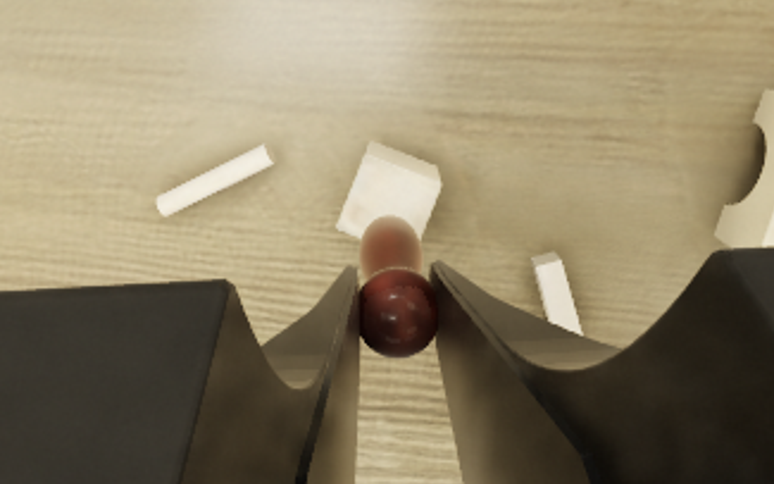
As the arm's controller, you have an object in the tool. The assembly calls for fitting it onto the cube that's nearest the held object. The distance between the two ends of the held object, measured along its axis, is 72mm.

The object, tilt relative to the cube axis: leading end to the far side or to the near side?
Far side
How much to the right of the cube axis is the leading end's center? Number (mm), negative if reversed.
0.9
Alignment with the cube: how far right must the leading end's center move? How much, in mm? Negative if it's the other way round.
-0.9
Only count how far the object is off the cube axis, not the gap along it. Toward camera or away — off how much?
6.3 mm away from the camera.
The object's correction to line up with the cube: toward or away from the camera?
Toward
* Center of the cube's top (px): [389, 207]
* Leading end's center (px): [389, 242]
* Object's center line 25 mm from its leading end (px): [392, 264]
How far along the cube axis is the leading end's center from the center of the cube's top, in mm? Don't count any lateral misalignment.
Hard to tell at this size: roughly 14 to 37 mm. A closer look would settle it.
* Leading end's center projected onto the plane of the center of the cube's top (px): [390, 225]
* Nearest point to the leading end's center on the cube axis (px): [387, 222]
